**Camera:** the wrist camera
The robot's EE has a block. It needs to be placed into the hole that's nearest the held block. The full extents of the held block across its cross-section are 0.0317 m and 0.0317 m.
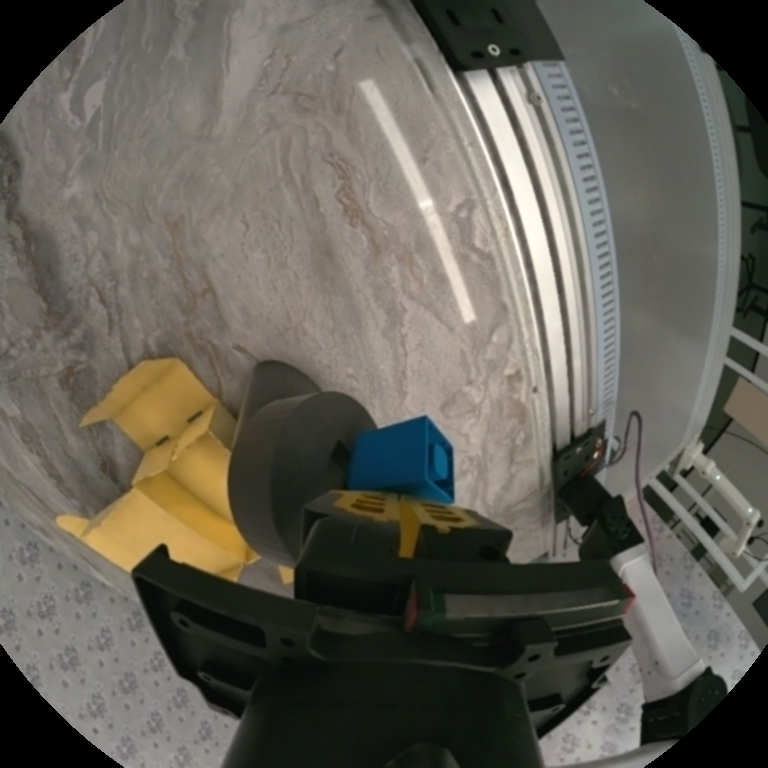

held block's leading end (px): (364, 476)
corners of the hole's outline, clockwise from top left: (338, 438), (369, 475), (350, 529), (312, 496)
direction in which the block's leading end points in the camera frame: [-0.84, 0.30, 0.45]
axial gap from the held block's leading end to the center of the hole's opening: 13 mm
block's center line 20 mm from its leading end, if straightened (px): (399, 476)
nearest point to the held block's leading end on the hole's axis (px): (365, 485)
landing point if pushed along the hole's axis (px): (343, 476)

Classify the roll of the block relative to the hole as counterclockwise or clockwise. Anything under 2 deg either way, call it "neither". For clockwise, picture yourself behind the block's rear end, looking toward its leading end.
counterclockwise

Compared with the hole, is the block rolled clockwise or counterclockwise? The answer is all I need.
counterclockwise

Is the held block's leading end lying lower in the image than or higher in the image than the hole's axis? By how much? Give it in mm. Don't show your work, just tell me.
5 mm higher

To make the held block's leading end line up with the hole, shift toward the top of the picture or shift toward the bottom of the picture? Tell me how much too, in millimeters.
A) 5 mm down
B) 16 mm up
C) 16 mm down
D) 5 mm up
A

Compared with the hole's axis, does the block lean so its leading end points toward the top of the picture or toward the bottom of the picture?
down

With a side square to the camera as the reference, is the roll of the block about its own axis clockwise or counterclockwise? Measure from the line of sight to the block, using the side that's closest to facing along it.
clockwise
